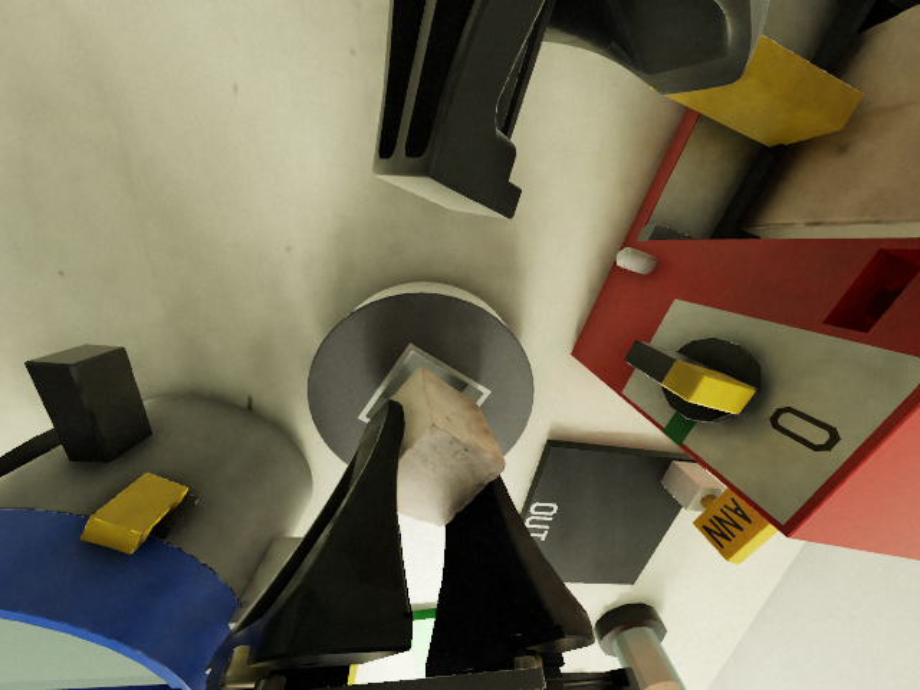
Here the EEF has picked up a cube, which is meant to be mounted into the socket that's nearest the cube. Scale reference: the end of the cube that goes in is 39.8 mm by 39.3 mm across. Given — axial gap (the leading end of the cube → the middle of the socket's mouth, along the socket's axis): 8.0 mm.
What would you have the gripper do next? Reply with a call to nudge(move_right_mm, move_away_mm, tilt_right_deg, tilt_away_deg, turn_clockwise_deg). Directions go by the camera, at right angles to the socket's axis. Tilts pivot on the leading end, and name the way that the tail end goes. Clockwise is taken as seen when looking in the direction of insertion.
nudge(-0.1, 0.1, -9, -3, -8)

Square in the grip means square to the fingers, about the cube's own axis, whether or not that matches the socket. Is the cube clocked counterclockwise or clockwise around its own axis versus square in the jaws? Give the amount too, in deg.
6 degrees clockwise

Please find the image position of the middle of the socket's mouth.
(424, 404)

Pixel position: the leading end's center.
(424, 413)

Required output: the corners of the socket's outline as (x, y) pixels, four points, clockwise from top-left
(410, 349), (484, 392), (437, 452), (365, 416)

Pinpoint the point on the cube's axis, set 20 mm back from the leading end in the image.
(429, 442)

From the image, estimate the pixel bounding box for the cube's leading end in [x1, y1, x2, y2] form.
[365, 364, 478, 455]

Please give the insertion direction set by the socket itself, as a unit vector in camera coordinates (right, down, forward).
[-0.08, -0.35, 0.93]

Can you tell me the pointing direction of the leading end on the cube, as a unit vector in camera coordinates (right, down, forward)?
[-0.23, -0.40, 0.89]

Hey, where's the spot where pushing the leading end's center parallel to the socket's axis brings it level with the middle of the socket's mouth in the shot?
(425, 404)
